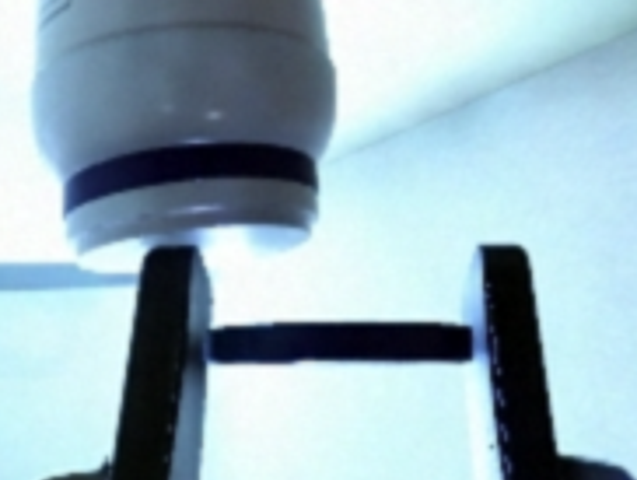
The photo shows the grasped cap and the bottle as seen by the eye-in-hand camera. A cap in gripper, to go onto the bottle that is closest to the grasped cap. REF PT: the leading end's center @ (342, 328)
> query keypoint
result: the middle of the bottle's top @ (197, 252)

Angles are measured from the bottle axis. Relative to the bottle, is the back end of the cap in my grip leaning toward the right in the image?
No
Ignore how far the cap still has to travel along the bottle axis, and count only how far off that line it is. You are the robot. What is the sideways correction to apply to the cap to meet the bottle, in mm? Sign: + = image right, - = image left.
-20.3 mm
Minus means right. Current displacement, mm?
-20.3 mm
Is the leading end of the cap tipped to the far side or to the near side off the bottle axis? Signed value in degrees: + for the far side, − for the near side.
-2
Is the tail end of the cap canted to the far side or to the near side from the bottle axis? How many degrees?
Far side, 2 deg
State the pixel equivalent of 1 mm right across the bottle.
6.8
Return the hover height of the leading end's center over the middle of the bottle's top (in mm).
13.6 mm
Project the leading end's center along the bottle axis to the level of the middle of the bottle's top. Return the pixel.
(330, 234)
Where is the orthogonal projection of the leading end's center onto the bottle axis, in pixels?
(202, 349)
